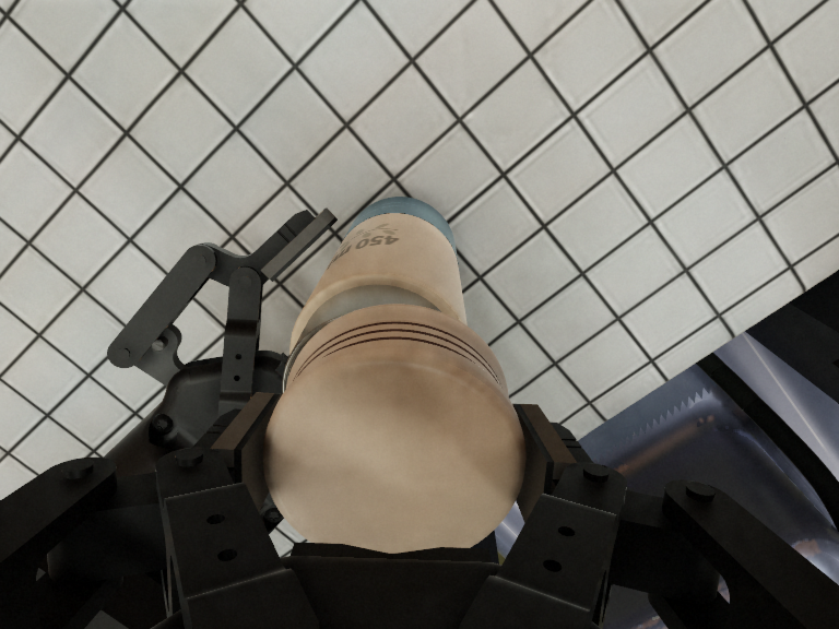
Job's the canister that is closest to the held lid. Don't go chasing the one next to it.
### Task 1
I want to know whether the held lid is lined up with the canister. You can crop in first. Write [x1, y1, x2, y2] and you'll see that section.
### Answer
[200, 170, 580, 550]
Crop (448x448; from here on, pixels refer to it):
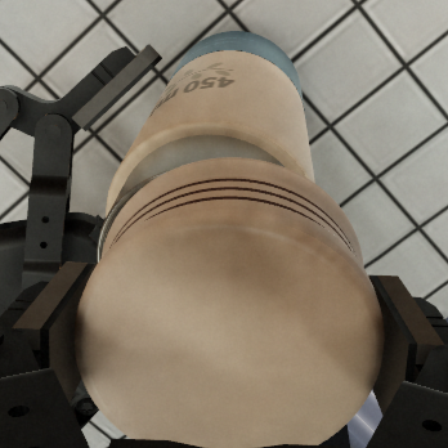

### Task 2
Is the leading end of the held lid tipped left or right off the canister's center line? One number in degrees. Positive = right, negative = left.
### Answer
-2

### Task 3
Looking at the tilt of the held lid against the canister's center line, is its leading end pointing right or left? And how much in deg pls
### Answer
2° left

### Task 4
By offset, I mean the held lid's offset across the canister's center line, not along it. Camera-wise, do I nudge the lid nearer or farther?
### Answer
farther

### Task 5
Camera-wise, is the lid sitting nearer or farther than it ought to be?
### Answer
nearer

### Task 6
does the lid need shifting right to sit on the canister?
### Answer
no

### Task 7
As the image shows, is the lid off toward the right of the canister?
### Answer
Yes
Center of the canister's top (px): x=204, y=267
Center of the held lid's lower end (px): x=232, y=277
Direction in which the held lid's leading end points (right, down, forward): [-0.02, -0.38, 0.92]
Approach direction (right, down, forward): [0.02, -0.38, 0.92]
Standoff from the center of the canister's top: 8.3 mm
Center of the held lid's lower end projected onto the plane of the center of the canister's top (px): x=234, y=260
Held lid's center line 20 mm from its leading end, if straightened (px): x=227, y=326
